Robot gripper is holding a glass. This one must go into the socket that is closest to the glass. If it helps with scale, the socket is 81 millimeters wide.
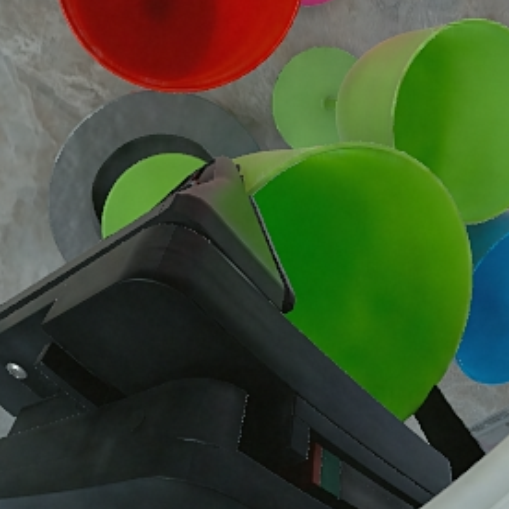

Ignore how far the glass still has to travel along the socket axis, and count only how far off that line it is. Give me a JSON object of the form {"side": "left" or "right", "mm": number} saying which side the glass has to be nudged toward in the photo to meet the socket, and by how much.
{"side": "left", "mm": 3.5}
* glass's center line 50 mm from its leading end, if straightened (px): (185, 256)
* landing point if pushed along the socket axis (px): (168, 214)
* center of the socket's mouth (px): (162, 206)
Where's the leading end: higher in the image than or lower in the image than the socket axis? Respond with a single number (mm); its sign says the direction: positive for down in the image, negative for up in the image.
5.2
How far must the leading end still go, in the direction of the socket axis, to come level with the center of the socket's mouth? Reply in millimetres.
Can't tell exactly from nearly end-on: roughly 11 to 43 mm. A side view would help.
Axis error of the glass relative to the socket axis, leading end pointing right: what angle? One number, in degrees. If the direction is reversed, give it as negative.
-9
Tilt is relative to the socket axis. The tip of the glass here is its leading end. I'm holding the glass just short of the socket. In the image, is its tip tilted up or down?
Down
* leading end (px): (173, 225)
